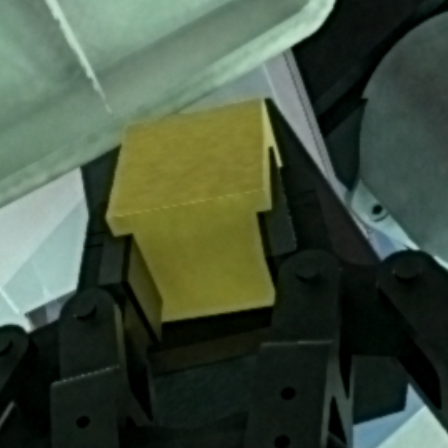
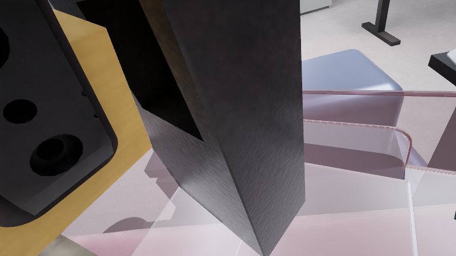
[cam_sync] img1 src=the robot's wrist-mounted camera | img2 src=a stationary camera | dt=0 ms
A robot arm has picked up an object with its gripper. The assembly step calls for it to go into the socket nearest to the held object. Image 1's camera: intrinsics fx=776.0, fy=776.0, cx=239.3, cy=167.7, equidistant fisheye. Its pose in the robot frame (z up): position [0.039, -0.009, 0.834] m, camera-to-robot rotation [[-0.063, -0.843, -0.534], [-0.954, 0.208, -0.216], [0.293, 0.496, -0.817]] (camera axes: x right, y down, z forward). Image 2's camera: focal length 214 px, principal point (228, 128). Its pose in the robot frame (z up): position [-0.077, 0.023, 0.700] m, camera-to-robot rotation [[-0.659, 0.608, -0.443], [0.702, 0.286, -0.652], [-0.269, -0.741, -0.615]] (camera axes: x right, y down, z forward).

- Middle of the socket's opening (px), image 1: (202, 291)
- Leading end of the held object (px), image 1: (227, 261)
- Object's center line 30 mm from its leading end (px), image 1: (194, 171)
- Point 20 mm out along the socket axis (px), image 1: (195, 231)
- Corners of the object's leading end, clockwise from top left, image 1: (167, 226), (292, 204), (298, 301), (156, 323)
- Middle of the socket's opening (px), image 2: (139, 72)
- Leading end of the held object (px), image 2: (87, 78)
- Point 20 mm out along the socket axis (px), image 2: (68, 114)
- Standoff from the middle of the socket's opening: 11 mm
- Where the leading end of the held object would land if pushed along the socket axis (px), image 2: (123, 59)
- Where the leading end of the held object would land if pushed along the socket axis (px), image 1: (230, 293)
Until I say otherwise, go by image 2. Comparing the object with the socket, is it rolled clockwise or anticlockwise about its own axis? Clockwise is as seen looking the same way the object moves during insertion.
Clockwise
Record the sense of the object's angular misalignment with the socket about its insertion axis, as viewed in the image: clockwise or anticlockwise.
clockwise
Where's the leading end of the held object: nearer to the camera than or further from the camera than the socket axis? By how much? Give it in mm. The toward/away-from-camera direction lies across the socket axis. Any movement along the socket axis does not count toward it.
Further, 6 mm
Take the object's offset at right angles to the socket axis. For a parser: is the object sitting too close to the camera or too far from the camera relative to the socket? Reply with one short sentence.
It is too far from the camera.
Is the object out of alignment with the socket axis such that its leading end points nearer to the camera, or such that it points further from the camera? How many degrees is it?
Further, 11.8°
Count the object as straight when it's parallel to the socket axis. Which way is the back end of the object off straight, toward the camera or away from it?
Toward the camera, by 11.8°.
